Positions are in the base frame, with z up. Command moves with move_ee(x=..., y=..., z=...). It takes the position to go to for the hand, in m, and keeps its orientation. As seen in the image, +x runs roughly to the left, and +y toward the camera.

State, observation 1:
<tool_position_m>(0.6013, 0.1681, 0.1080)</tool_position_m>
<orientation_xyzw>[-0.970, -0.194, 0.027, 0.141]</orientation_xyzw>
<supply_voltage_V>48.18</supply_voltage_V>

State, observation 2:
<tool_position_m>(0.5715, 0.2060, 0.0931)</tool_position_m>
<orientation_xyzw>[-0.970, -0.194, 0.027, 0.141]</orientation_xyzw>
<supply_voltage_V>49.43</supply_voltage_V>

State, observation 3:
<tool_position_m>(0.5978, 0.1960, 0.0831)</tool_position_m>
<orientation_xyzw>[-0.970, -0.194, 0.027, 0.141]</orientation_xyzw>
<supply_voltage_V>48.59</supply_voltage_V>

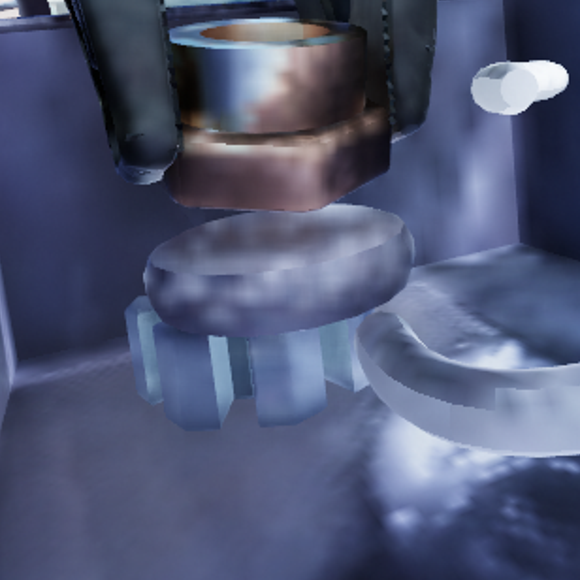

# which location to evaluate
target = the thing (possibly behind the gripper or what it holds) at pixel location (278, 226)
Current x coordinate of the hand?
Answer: 0.5978 m
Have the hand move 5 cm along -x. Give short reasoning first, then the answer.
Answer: Now at (0.5978, 0.1960, 0.0831)
Move by (-0.0500, 0.0000, 0.0000)
x: 0.5978 - 0.0500 = 0.5478
y: 0.1960 + 0.0000 = 0.1960
z: 0.0831 + 0.0000 = 0.0831
Answer: move_ee(x=0.5478, y=0.1960, z=0.0831)
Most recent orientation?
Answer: [-0.970, -0.194, 0.027, 0.141]
